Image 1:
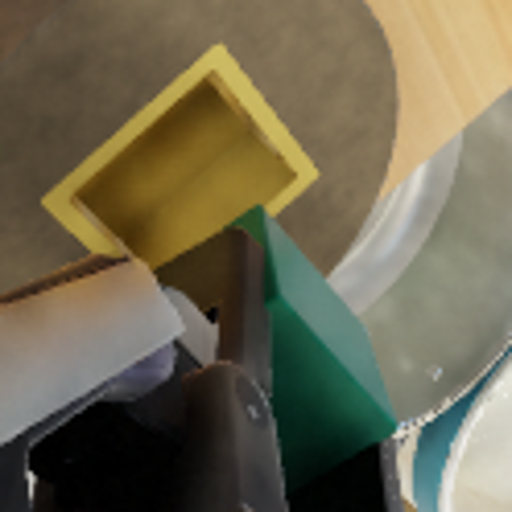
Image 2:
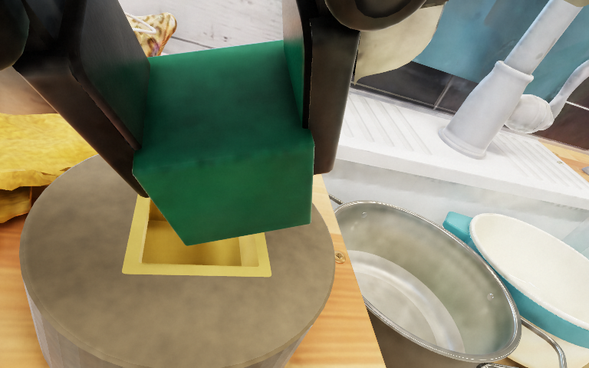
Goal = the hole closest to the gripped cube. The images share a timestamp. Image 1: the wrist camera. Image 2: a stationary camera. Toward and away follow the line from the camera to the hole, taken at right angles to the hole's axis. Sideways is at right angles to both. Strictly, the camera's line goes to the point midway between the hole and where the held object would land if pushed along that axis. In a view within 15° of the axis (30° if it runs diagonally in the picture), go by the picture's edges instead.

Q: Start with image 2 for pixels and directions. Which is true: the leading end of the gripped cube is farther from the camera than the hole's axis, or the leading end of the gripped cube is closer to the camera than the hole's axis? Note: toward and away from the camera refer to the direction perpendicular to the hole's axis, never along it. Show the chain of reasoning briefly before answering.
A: Image 2: leading end at (242, 183), hole at (202, 222)
Image 1: leading end at (239, 317), hole at (188, 187)
Let g be the gap along the axis, d the offset away from image 2's camera, and s the offset to the right in image 2
s ≈ 7.9 mm
In image 2 it looks 11.3 mm out along the axis: 0.7 g + 0.72 d - 0.04 s = 11.3
In image 1 it looks -8.1 mm across the axis (right is positive): 0.98 d - 0.22 s = -8.1
Solving: g = 23.3 mm, d = -6.5 mm
Answer: Closer
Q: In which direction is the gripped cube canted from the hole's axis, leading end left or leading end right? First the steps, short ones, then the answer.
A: Leading end at (242, 183)
20 mm back along its center line: (228, 130)
If it were straight, that would be at (263, 114)
The difference has a component of 30.4 px left
At about 4.82 px/mm, that's 30.4 / 4.82 = 6.3 mm
Its back end leans asin(6.3 / 20) = 18° that way, so its leading end points right
Answer: Right
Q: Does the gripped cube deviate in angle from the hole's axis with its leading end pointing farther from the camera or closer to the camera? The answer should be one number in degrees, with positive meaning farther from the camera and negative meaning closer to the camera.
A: 21
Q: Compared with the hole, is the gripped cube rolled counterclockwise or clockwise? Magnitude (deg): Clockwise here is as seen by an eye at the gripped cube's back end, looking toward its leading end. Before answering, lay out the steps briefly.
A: Across its leading end, its midline runs from (184, 193) to (299, 174)
Matched to the hole, that would run from (184, 192) to (299, 175)
So it's rolled about 2° counterclockwise
Answer: Counterclockwise, 2 degrees
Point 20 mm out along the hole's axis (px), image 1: (248, 251)
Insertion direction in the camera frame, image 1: [-0.55, -0.41, 0.73]
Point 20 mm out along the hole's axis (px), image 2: (214, 171)
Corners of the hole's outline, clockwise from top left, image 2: (151, 182), (248, 192), (259, 266), (138, 263)
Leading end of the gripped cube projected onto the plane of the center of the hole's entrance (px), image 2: (224, 243)
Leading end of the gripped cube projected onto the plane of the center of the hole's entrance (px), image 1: (172, 239)
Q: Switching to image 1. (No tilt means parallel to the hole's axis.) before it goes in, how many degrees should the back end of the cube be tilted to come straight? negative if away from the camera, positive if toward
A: -23°
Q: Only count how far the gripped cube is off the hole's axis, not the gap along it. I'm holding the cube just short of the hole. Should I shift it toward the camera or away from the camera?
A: I should shift it toward the camera.
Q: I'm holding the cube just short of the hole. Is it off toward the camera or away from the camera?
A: It's off away from the camera.
